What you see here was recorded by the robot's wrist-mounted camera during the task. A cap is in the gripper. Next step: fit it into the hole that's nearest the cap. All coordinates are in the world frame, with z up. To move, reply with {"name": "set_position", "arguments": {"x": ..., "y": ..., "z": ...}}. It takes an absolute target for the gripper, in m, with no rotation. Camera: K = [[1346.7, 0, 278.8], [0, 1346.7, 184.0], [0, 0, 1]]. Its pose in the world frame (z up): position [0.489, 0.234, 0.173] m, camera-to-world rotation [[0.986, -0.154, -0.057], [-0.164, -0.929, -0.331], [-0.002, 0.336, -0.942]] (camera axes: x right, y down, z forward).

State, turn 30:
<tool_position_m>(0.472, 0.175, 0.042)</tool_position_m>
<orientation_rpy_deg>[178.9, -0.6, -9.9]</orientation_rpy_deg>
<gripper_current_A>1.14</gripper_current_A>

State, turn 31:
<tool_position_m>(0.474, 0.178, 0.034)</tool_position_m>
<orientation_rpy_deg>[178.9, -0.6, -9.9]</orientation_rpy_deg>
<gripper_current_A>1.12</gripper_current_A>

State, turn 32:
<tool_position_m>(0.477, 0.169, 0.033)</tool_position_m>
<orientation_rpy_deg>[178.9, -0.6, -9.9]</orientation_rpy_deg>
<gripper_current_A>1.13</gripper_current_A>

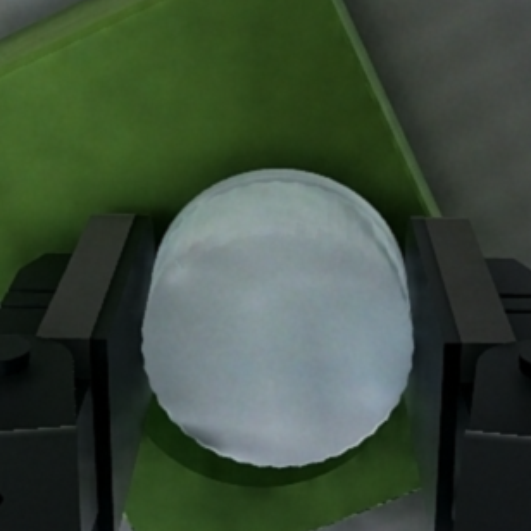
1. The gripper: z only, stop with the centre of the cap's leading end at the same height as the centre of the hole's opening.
{"name": "set_position", "arguments": {"x": 0.477, "y": 0.169, "z": 0.031}}
